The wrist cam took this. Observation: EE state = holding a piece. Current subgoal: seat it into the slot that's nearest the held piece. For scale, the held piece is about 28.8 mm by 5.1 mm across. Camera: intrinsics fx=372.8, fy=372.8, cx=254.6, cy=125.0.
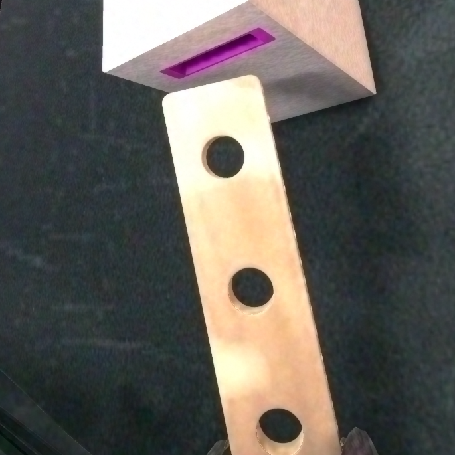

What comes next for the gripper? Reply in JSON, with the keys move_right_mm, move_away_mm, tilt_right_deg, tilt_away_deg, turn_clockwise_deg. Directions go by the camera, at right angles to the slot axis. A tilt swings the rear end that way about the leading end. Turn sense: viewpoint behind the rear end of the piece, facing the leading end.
{"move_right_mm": 1.7, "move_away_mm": -0.2, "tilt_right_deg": -8, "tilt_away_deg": -9, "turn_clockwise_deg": -26}
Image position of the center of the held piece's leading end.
(210, 85)
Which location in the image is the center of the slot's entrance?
(214, 56)
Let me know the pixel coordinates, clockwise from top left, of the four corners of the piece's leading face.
(161, 95), (256, 71), (258, 75), (167, 97)
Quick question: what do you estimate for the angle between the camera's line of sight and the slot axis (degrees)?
64 degrees
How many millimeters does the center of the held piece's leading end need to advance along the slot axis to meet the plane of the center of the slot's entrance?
8.9 mm
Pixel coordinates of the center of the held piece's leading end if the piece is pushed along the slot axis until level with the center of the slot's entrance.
(208, 57)
